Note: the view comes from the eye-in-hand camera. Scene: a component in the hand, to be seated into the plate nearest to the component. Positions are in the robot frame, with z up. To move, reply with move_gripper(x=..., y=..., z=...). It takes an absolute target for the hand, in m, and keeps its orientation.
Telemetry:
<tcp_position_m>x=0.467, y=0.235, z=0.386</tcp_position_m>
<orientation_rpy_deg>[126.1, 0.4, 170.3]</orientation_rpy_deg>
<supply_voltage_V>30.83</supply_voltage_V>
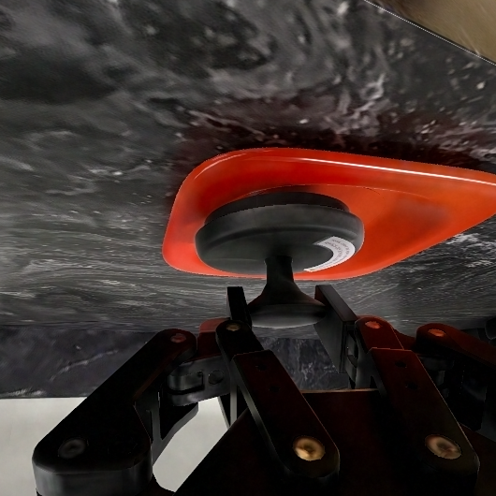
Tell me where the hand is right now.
x=0.467, y=0.235, z=0.386
